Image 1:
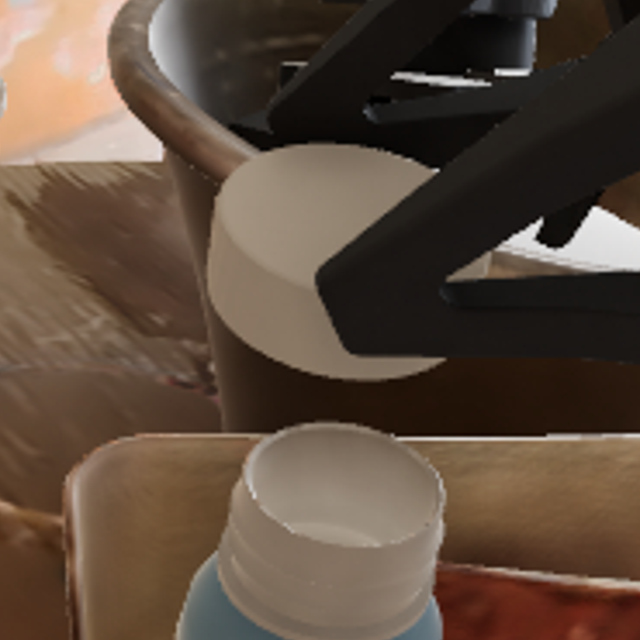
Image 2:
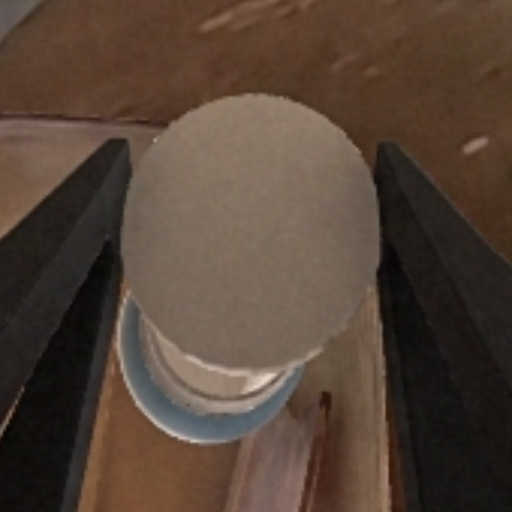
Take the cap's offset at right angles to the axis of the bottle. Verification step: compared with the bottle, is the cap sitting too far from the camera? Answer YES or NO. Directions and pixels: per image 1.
NO
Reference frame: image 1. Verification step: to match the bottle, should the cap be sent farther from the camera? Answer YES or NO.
YES
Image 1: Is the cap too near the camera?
Yes
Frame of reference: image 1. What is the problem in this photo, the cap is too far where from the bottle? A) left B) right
A
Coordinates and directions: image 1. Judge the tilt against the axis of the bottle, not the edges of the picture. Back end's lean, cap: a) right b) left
a
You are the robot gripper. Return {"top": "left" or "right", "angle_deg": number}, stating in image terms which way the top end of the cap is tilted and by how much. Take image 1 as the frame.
{"top": "right", "angle_deg": 1.9}
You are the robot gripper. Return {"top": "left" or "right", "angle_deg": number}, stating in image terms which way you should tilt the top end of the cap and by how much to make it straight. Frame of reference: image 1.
{"top": "left", "angle_deg": 1.9}
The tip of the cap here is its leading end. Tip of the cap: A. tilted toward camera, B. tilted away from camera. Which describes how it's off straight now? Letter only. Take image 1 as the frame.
B
